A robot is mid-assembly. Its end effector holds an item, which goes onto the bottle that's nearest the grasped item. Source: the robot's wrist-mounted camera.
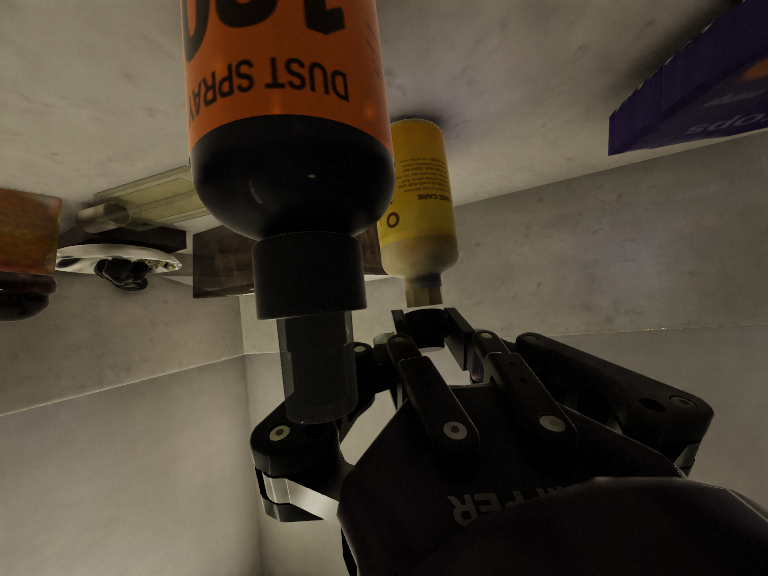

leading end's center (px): [423, 315]
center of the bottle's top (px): [425, 305]
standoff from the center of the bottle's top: 5.6 mm
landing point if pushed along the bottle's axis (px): [422, 306]
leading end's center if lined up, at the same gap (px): [426, 315]
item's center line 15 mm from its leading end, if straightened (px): [427, 340]

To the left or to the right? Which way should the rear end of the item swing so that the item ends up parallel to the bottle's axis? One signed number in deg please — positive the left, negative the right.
0

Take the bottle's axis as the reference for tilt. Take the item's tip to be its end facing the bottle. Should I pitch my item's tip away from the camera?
No.

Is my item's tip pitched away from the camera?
Yes.
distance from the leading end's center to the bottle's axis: 1.8 mm
